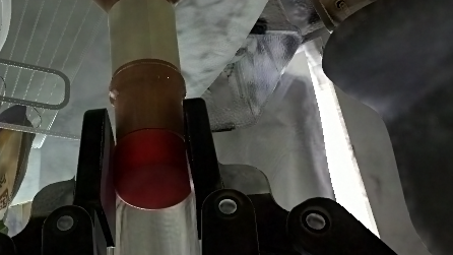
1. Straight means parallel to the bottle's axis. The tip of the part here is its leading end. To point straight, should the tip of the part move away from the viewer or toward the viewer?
toward
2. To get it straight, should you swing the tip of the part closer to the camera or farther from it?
closer
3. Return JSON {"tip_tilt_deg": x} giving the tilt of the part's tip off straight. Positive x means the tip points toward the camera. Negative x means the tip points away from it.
{"tip_tilt_deg": -12}
